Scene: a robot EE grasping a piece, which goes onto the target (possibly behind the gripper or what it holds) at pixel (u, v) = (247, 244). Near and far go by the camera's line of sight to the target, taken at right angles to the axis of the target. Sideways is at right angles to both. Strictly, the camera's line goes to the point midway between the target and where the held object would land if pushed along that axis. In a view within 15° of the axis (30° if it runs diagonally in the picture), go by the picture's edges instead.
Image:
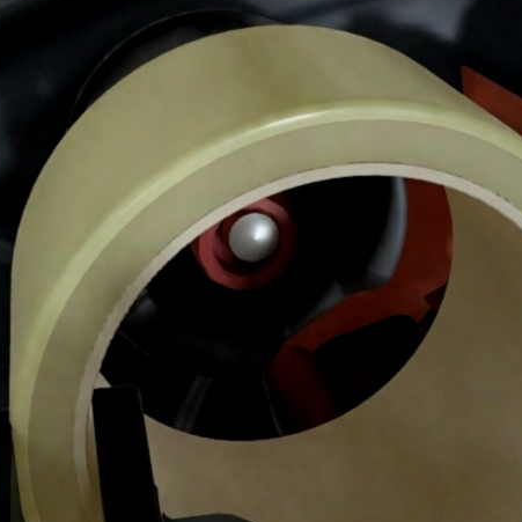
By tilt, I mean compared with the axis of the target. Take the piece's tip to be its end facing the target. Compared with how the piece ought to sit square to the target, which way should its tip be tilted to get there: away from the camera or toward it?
Away from the camera
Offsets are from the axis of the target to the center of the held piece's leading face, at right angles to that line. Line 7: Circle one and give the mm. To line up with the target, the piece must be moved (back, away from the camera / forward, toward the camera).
Back, away from the camera, 5 mm
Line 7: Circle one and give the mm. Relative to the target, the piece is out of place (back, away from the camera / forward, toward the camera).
Forward, toward the camera, 5 mm
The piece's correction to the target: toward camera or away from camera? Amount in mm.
Away from camera, 5 mm.
